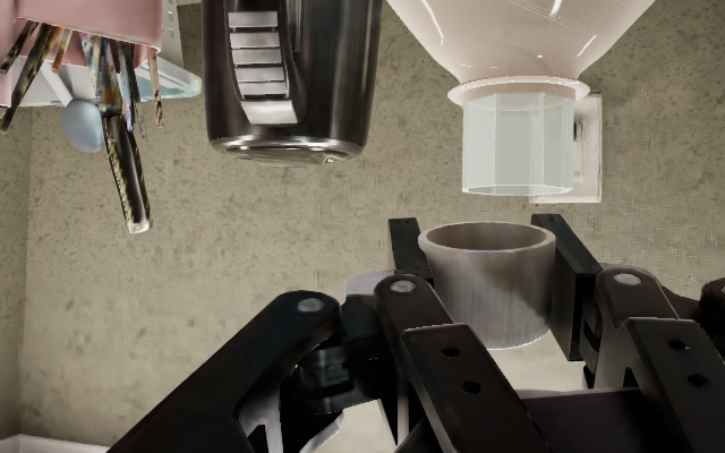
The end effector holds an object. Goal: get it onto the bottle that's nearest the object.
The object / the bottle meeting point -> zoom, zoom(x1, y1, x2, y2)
zoom(340, 120, 670, 450)
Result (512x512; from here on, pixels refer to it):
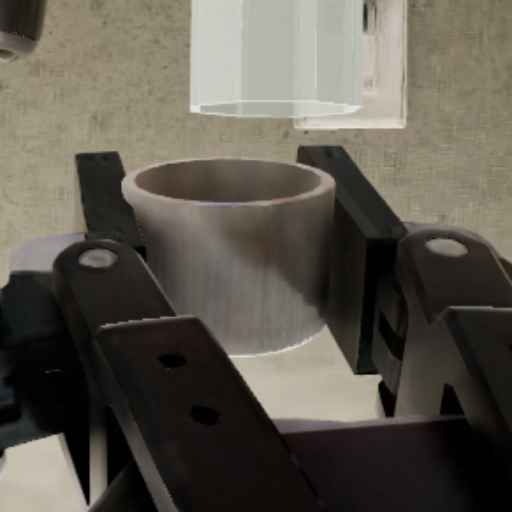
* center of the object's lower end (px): x=226, y=177
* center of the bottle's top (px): x=271, y=109
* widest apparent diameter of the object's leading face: 213 px
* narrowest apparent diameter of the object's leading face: 50 px
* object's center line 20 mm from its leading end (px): x=224, y=300
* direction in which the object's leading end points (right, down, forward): [-0.03, -0.97, -0.23]
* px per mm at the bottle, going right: 6.7
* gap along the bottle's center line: 10.6 mm
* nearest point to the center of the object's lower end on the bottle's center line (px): x=271, y=178
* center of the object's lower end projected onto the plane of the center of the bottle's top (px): x=227, y=108
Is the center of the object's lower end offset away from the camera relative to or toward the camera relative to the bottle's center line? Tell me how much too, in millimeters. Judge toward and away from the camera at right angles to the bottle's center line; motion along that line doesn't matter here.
Unclear from this view: probably between 9.0 mm toward and 2.0 mm away. I'd look again from closer, or from another side.
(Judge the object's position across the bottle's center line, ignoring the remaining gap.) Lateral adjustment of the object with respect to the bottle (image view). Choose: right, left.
Right
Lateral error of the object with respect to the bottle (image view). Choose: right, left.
Left
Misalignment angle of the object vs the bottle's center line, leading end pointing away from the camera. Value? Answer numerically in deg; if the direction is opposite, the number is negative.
-15.6
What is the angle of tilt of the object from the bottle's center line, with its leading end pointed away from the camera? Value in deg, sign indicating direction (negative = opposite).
-15.6
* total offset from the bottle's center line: 6.9 mm
